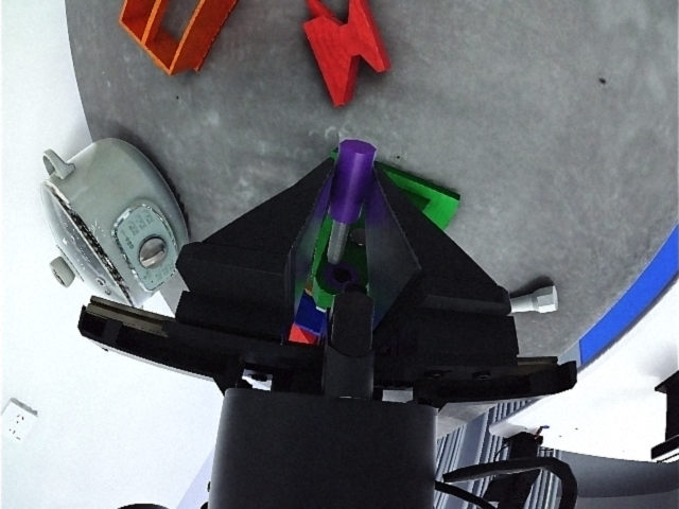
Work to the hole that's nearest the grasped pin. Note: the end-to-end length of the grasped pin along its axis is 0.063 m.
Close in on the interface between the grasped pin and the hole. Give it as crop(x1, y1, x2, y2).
crop(280, 190, 390, 300)
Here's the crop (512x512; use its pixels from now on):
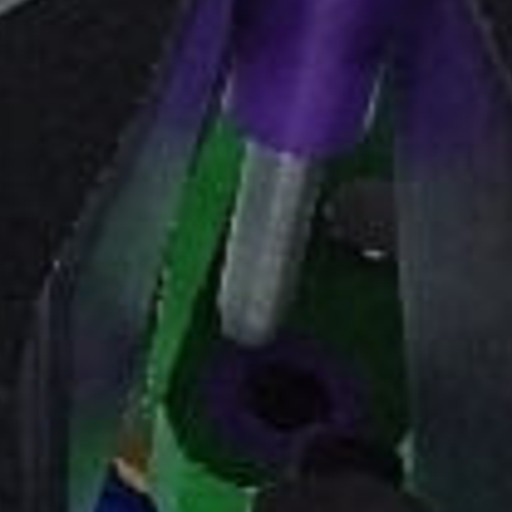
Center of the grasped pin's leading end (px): (249, 329)
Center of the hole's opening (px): (285, 399)
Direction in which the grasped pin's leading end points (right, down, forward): [-0.17, 0.74, 0.66]
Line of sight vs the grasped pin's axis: 48°
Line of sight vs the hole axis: 40°
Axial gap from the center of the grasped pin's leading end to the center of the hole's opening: 1.9 mm
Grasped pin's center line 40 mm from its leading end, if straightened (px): (310, 38)
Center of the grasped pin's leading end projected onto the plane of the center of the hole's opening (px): (246, 340)
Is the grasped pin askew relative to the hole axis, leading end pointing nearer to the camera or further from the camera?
Nearer
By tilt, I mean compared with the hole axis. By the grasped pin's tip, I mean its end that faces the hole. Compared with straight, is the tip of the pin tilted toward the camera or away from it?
The tip is tilted 5° toward the camera.
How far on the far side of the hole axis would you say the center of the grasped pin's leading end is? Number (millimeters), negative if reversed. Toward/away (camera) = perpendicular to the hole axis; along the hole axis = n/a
+7.1
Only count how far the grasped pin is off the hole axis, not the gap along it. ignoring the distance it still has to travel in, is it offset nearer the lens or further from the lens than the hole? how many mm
further from the lens, 7.1 mm
